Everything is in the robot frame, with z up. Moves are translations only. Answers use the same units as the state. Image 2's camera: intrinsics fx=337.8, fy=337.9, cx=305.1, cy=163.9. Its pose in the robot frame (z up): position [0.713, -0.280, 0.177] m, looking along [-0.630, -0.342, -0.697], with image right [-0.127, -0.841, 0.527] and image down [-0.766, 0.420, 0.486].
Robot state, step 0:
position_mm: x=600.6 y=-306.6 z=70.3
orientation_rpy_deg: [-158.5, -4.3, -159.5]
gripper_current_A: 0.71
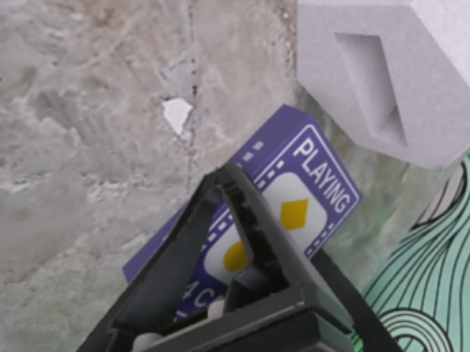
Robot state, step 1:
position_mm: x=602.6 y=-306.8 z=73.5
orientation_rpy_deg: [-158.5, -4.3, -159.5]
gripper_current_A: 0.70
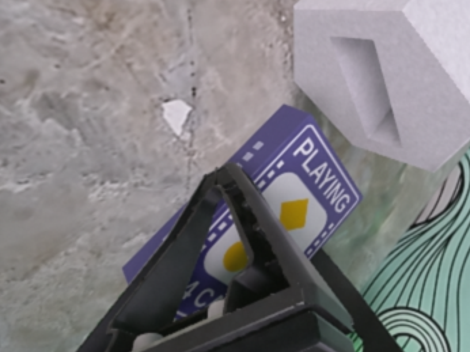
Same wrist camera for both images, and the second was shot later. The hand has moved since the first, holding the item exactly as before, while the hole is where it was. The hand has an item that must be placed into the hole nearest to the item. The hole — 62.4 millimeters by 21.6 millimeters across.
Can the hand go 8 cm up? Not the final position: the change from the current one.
x=0.0 y=0.0 z=80.0

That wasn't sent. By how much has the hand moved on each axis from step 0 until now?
x=2.0 y=-0.2 z=3.2
